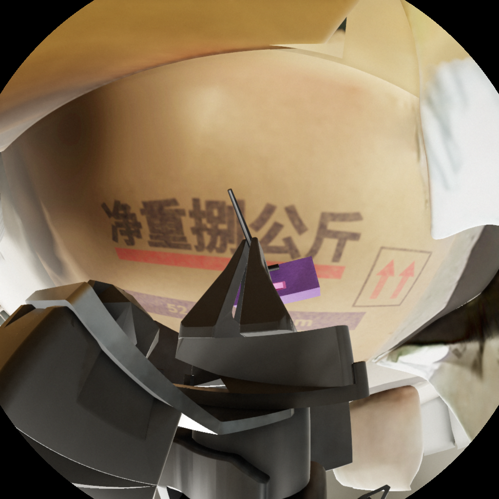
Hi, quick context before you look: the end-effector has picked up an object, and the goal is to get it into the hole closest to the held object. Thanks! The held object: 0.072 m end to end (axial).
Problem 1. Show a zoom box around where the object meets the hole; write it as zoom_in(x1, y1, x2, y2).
zoom_in(200, 170, 340, 310)
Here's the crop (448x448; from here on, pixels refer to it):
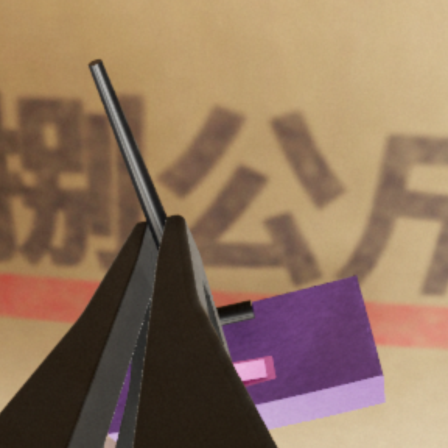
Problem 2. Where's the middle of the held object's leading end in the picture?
(199, 327)
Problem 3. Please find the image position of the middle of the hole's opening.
(214, 380)
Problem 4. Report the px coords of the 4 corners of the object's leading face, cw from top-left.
(146, 332), (254, 309), (255, 322), (145, 345)
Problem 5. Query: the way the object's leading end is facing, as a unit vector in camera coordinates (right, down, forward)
[0.30, 0.74, 0.61]
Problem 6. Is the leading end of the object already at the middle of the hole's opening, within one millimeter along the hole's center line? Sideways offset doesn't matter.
No
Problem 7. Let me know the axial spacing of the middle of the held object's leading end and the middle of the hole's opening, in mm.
24.6 mm
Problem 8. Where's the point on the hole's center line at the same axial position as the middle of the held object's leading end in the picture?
(188, 343)
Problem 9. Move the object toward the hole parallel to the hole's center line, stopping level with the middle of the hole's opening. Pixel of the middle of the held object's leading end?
(224, 366)
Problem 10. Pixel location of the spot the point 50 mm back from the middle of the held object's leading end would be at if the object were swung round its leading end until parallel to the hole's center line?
(124, 208)
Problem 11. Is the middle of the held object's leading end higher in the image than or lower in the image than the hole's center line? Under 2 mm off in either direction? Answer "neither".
Higher
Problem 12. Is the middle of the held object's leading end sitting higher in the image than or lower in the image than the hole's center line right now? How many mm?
Higher, 3.8 mm
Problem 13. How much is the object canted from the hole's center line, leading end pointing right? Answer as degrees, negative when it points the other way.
-0.9
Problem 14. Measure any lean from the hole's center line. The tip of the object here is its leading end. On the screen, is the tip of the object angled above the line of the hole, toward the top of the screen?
No
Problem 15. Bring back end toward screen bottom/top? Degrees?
Toward screen bottom, 15.5°
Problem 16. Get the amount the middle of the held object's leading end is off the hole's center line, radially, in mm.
4.8 mm
